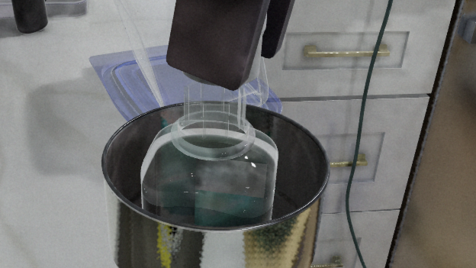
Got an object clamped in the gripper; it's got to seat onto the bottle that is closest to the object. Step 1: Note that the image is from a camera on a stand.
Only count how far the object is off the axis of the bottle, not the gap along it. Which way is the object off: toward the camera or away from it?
Away from the camera, 11.0 mm.

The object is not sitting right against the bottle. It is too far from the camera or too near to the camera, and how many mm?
Too far from the camera, by 11.0 mm.

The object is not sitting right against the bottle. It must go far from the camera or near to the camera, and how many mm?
Near to the camera, by 11.0 mm.

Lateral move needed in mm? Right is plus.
-1.2 mm

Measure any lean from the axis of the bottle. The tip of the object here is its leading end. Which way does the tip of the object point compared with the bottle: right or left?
Left

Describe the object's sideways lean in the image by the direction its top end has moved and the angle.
Right, 2°

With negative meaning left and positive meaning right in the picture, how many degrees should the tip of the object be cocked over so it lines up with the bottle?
2°
